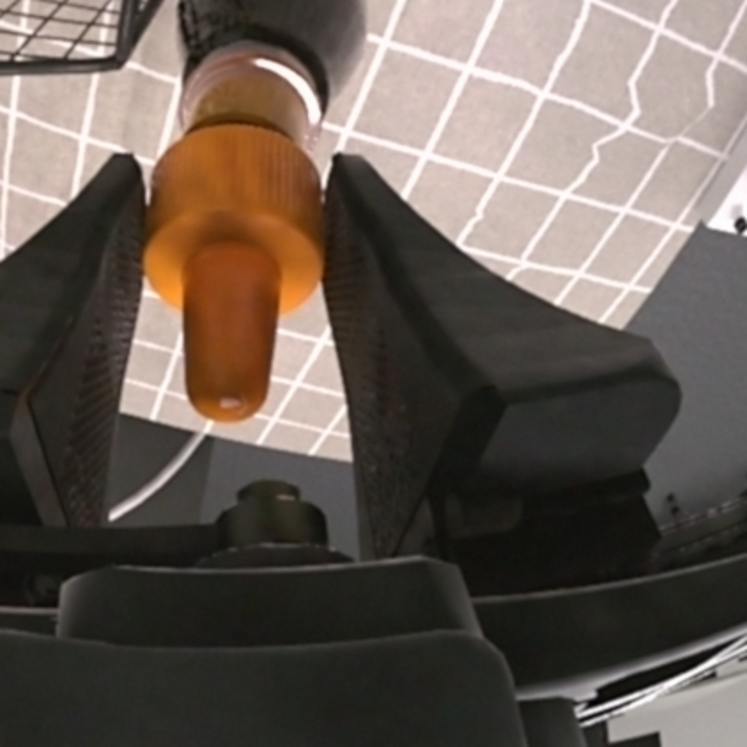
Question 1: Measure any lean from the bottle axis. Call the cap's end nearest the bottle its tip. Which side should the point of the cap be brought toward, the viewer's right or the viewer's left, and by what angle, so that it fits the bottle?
The viewer's right, 6°
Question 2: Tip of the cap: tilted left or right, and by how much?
Left by 6°
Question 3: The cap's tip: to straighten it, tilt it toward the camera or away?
Away, by 3°.
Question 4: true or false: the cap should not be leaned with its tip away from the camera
false
